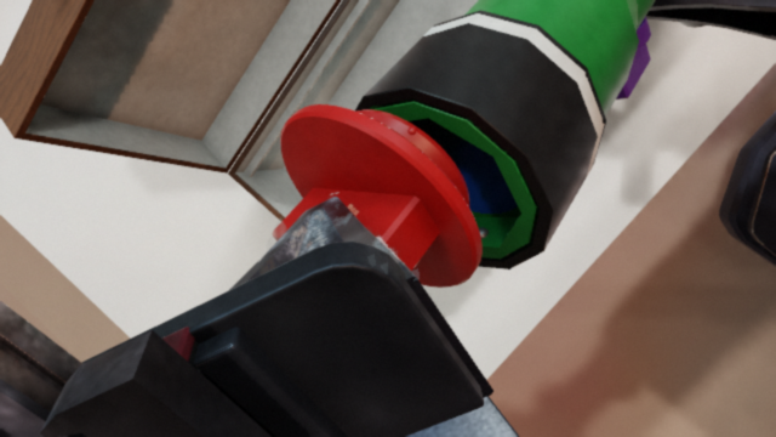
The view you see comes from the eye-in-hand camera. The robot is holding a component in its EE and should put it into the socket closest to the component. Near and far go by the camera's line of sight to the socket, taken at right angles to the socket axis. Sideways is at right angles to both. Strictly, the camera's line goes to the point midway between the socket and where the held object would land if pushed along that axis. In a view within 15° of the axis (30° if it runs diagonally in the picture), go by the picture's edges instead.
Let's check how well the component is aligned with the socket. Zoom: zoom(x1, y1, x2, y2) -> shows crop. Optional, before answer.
zoom(280, 0, 610, 330)
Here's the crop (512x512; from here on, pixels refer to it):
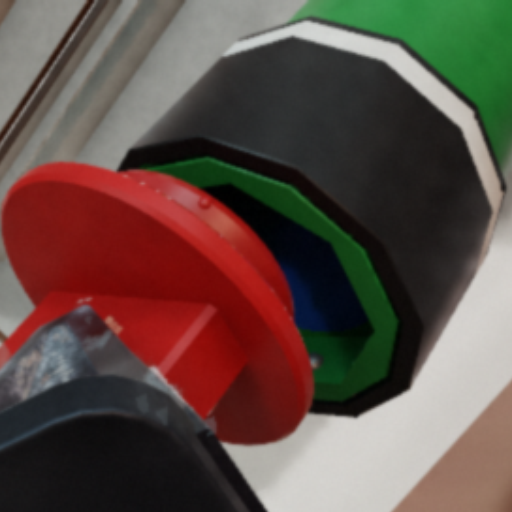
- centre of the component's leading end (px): (190, 266)
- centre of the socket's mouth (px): (247, 291)
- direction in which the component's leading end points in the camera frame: [0.57, -0.70, 0.44]
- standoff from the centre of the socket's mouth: 5.0 mm
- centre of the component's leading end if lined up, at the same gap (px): (232, 310)
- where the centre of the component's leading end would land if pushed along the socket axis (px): (206, 247)
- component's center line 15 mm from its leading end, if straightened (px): (139, 327)
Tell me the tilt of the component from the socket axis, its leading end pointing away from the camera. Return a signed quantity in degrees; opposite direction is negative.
-4
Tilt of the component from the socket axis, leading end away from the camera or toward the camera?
toward
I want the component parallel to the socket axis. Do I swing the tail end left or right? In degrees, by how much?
0 degrees
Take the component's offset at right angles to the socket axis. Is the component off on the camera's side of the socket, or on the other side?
the camera's side
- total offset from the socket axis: 10.3 mm
